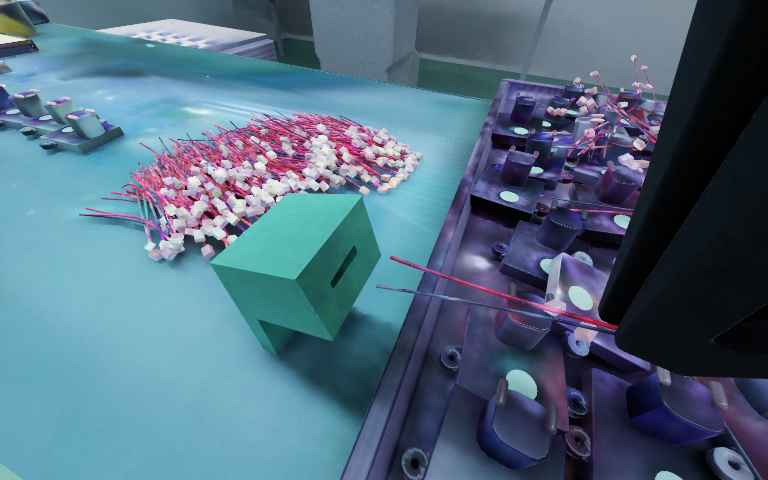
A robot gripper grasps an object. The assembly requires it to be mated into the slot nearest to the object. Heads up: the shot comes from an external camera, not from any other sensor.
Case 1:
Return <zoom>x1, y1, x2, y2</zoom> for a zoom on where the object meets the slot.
<zoom>240, 60, 570, 390</zoom>
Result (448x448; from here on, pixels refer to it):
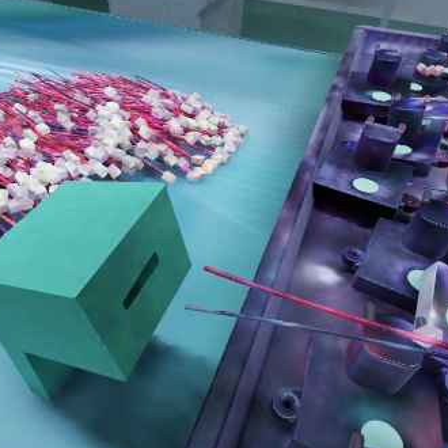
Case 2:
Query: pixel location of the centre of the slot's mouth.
(141,279)
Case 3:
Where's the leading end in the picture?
(194,286)
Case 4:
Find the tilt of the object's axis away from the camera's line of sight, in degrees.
72
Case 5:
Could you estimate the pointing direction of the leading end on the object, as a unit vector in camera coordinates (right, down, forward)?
[-0.92, -0.21, 0.32]
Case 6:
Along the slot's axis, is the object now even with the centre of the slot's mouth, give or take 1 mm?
No
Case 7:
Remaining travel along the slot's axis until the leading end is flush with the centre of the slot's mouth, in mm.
9.1 mm
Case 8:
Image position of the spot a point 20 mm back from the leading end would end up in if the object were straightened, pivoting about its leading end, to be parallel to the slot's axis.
(287,300)
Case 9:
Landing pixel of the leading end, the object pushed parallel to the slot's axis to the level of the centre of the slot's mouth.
(158,280)
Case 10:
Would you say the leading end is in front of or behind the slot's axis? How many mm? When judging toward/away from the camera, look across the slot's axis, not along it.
6.9 mm behind
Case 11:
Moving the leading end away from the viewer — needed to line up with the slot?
No
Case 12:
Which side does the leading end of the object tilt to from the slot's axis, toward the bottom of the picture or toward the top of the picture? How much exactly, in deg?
6° up
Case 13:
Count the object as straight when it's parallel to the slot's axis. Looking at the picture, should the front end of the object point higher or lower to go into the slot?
lower
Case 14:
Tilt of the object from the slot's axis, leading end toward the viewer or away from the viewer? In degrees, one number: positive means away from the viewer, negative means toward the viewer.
-8
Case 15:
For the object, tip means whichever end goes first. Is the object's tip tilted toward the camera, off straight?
Yes.
